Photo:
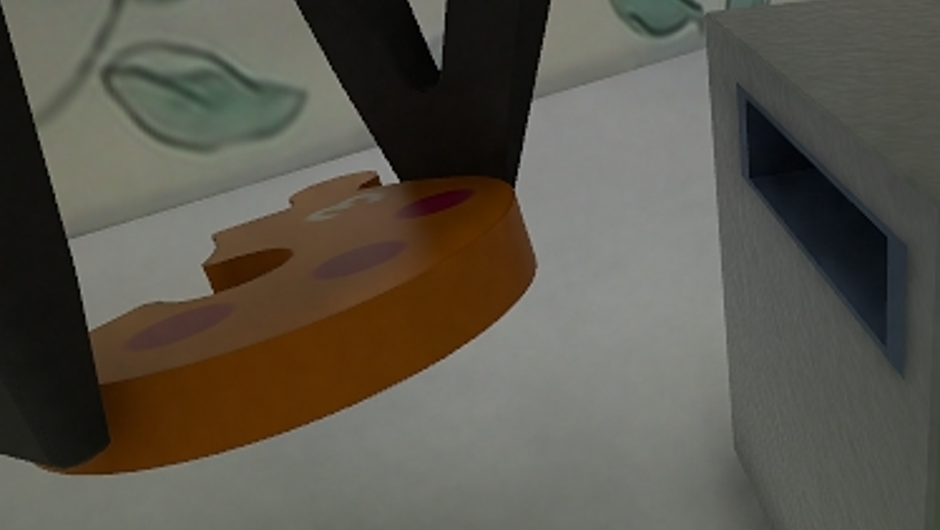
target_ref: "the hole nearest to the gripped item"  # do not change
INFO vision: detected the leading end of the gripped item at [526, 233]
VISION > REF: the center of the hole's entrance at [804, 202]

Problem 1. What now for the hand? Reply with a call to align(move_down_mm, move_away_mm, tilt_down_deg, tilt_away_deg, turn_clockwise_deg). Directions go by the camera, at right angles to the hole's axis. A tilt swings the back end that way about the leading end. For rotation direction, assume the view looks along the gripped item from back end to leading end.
align(1.6, -0.1, -6, -8, 8)
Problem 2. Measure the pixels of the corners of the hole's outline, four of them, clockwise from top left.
[744, 96], [888, 237], [886, 348], [749, 178]
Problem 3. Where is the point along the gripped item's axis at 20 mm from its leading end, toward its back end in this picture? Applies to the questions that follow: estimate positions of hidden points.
[334, 284]
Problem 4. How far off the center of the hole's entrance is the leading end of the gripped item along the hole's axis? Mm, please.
30.7 mm
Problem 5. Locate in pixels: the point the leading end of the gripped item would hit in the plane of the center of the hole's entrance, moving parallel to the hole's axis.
[801, 188]
